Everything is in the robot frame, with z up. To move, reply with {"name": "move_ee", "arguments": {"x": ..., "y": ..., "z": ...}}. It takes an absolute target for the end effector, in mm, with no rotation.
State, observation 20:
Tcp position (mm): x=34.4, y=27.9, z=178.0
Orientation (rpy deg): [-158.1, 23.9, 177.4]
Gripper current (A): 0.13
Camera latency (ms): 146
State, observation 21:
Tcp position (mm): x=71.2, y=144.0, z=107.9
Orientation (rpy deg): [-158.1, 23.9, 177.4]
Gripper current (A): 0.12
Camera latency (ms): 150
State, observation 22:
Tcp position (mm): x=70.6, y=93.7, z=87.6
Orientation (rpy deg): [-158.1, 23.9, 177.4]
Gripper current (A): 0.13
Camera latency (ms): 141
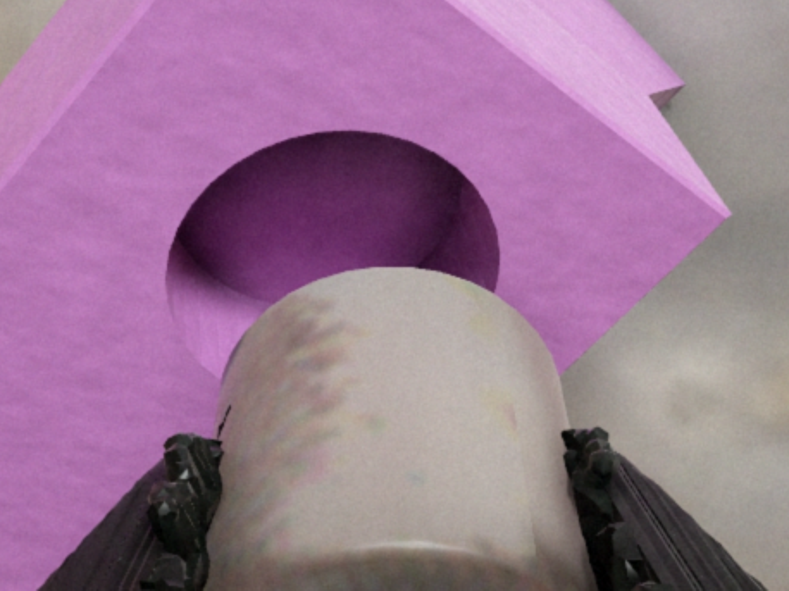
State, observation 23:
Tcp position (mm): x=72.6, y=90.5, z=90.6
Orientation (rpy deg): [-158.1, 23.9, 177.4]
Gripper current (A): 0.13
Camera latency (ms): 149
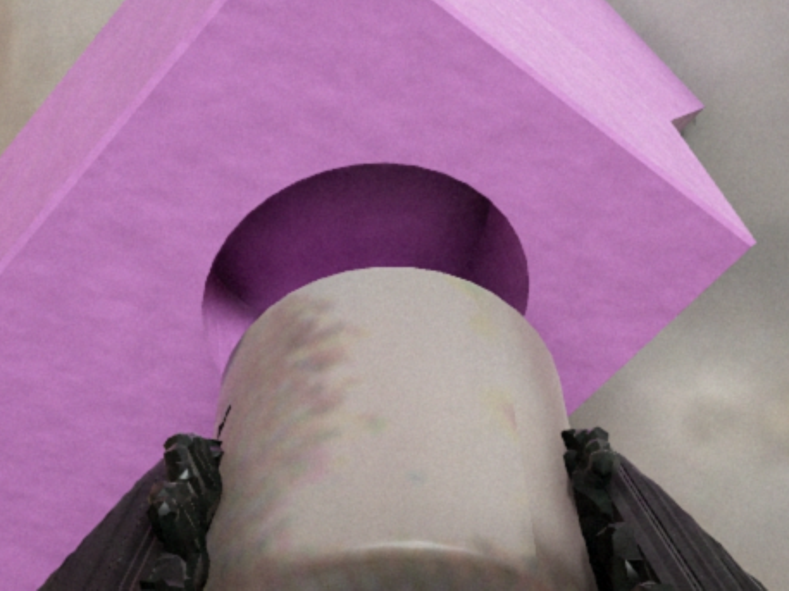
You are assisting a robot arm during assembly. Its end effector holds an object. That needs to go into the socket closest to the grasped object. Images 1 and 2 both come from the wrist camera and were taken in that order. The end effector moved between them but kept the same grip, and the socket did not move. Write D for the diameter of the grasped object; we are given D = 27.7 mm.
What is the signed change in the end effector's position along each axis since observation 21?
x=1.4, y=-53.5, z=-17.3
